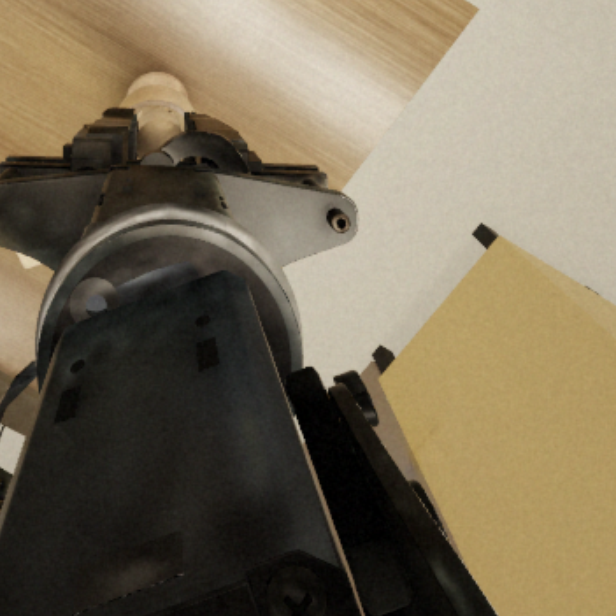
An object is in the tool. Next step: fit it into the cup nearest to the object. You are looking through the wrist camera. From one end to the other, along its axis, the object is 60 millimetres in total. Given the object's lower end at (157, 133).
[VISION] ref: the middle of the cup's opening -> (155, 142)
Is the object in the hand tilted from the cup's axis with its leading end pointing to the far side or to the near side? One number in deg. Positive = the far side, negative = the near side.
23

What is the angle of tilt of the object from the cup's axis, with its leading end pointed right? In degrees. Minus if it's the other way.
-1

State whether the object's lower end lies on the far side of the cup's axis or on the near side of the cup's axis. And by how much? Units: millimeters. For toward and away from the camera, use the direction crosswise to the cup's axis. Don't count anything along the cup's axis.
near side, 8.8 mm

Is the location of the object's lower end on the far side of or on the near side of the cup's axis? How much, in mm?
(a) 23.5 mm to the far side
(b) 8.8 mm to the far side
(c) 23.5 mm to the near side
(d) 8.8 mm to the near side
d
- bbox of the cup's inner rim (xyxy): [115, 105, 194, 178]
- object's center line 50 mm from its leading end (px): (160, 143)
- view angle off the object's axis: 5°
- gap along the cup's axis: 7.0 mm
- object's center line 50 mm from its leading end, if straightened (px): (154, 194)
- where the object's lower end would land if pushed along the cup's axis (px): (157, 127)
